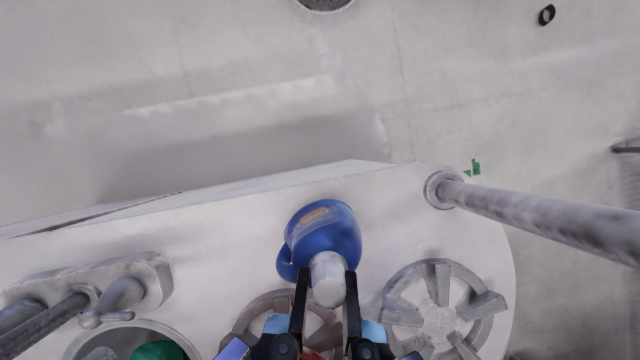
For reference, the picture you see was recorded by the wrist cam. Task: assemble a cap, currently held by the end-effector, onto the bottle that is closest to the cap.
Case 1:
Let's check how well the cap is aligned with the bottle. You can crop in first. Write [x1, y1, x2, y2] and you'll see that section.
[280, 210, 380, 310]
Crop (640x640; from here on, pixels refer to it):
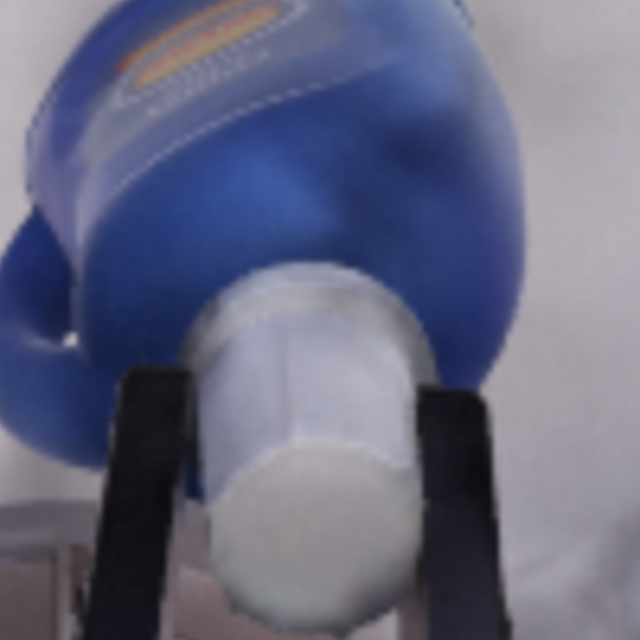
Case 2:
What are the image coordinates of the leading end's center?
(304, 380)
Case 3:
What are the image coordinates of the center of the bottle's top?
(304, 363)
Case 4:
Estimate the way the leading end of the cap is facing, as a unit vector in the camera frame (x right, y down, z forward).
[-0.02, -0.19, 0.98]
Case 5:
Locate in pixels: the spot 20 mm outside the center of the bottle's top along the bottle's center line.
(321, 471)
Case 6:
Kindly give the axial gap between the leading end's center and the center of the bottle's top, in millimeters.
2.8 mm
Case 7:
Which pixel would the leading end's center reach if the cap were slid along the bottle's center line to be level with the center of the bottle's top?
(302, 367)
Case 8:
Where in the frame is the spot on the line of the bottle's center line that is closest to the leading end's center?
(306, 376)
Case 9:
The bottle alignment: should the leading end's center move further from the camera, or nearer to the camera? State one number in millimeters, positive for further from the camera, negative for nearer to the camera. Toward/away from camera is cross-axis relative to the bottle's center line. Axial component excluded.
-0.3
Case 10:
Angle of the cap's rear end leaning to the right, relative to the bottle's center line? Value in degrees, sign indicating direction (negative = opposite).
-2
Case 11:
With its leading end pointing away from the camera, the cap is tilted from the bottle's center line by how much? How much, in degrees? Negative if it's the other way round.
-5
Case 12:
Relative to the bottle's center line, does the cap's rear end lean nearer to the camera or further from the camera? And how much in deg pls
Further, 5°
